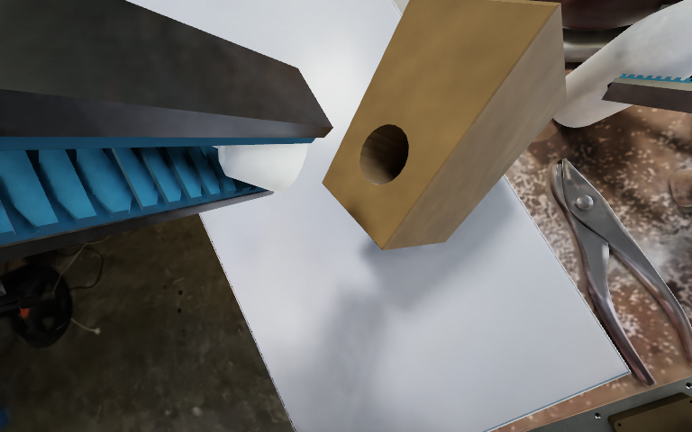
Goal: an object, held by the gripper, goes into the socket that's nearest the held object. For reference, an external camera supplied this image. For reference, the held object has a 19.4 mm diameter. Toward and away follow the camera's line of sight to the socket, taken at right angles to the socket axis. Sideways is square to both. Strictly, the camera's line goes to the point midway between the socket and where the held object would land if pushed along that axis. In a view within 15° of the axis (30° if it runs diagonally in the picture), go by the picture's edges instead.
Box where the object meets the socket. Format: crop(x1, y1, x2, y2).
crop(240, 100, 440, 300)
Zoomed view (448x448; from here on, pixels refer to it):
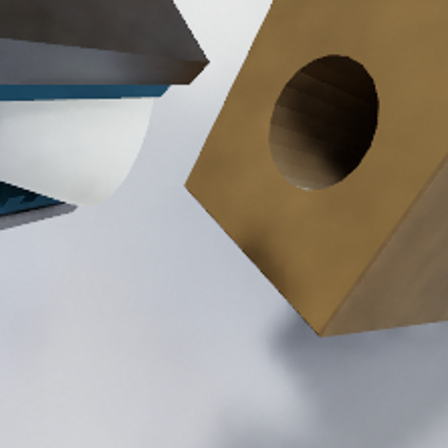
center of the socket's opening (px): (318, 123)
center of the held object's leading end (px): (110, 130)
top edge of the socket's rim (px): (340, 54)
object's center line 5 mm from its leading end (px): (70, 113)
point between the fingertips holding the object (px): (91, 91)
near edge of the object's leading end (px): (143, 143)
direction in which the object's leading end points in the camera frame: [0.74, 0.22, 0.63]
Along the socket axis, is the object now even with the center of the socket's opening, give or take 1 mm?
no
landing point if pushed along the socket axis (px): (287, 172)
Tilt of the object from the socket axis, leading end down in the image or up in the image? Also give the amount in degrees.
down, 8°
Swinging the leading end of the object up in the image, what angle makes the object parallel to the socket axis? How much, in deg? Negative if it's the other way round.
8
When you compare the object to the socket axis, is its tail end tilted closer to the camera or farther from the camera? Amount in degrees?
farther, 8°
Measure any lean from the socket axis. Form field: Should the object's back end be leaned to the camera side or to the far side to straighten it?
The back end should be leaned 8° to the camera side.
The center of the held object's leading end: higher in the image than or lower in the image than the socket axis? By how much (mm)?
lower, 8.7 mm
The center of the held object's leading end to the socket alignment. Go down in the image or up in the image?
up
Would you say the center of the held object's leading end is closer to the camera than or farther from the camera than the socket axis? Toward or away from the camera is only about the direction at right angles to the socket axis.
farther
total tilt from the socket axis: 12°
